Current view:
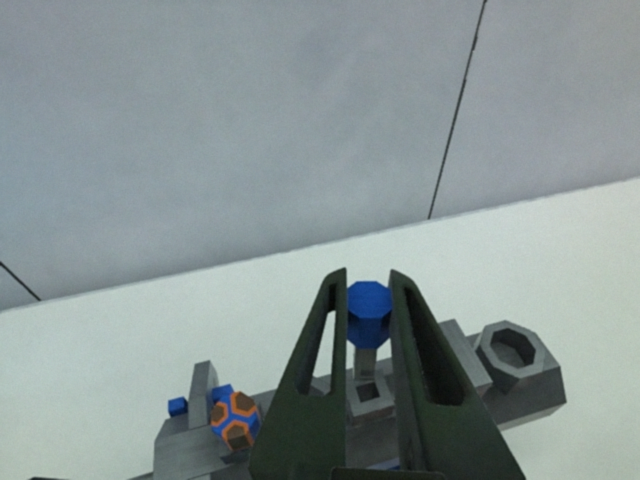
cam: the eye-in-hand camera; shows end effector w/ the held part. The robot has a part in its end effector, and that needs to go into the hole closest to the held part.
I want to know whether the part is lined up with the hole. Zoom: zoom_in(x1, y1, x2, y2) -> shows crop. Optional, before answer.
zoom_in(310, 290, 420, 400)
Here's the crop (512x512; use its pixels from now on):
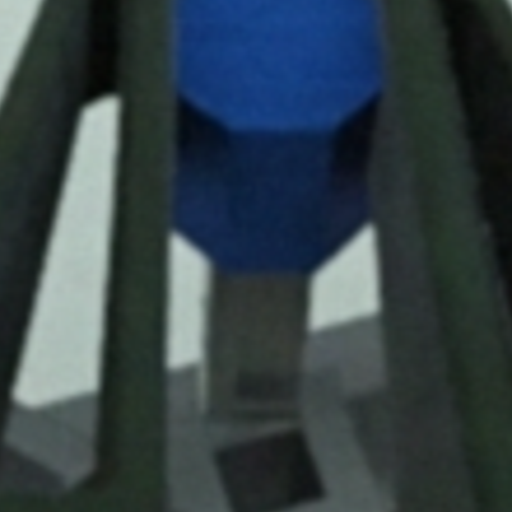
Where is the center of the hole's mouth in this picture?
(268, 474)
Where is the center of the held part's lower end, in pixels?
(249, 391)
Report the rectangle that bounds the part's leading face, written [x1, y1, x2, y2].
[199, 359, 301, 424]
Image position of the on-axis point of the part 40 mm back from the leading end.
(270, 56)
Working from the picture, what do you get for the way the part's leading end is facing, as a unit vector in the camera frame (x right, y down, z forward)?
[0.03, 0.80, 0.60]
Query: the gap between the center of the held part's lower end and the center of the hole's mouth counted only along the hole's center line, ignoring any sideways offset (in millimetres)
15.4 mm
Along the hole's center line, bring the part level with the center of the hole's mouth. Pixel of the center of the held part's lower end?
(239, 462)
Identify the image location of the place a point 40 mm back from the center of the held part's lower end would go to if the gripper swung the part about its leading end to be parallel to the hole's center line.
(285, 140)
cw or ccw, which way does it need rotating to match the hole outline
ccw
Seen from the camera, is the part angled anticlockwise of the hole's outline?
No
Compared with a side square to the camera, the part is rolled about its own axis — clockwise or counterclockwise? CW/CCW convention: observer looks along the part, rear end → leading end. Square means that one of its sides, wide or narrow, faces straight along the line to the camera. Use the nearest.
Counterclockwise
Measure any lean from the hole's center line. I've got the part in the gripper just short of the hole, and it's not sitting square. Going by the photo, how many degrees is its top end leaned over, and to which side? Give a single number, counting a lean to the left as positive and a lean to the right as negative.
3°
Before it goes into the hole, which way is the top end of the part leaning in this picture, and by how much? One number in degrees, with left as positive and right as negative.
3°
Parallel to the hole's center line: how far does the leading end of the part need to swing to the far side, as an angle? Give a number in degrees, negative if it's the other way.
10
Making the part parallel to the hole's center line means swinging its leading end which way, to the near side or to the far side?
Far side
